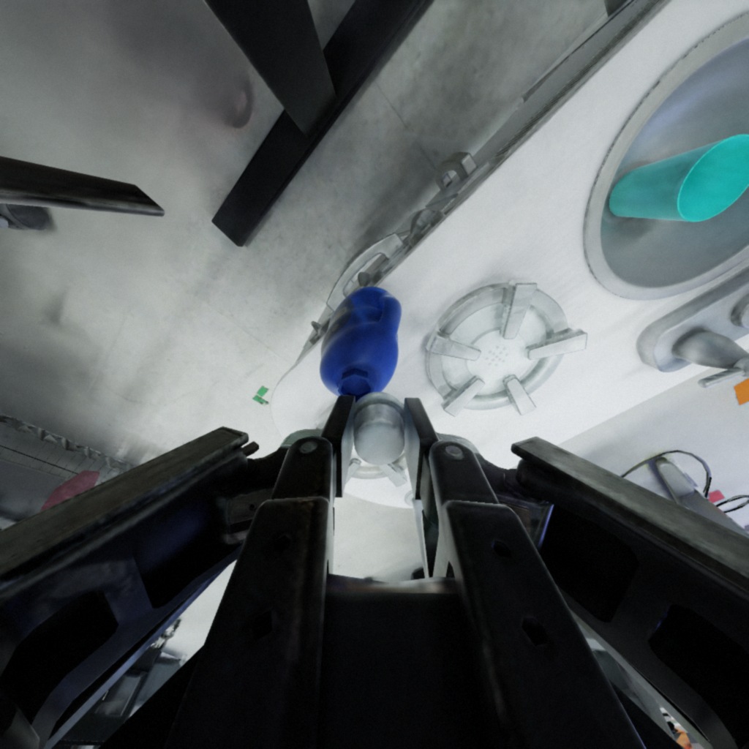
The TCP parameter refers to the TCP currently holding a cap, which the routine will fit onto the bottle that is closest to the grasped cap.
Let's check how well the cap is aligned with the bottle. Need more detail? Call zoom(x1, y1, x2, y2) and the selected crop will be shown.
zoom(270, 330, 420, 480)
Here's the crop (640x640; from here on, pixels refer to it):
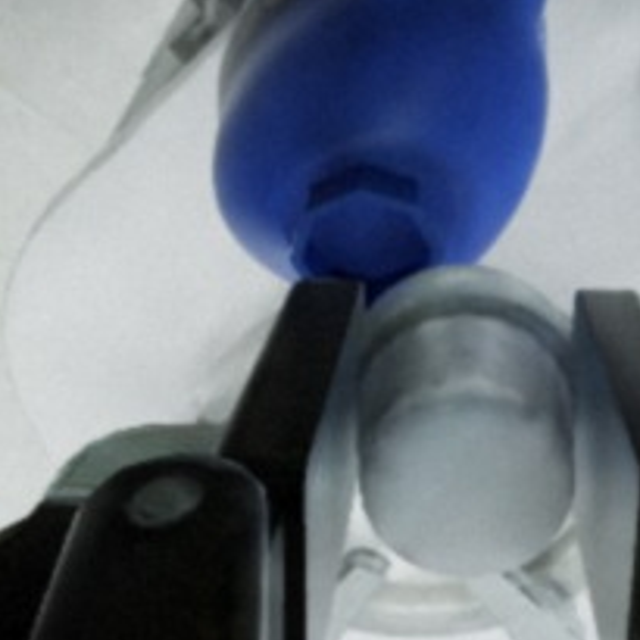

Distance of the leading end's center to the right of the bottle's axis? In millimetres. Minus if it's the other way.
+11.6

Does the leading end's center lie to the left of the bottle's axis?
No

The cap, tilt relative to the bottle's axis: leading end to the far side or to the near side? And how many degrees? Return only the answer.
14 deg to the far side
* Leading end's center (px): (463, 368)
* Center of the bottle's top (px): (366, 257)
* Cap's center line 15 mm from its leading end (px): (465, 439)
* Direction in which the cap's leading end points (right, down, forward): [0.00, -0.29, 0.96]
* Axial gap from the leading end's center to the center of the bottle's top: 22.4 mm
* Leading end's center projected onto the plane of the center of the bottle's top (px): (458, 251)
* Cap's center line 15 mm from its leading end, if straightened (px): (467, 471)
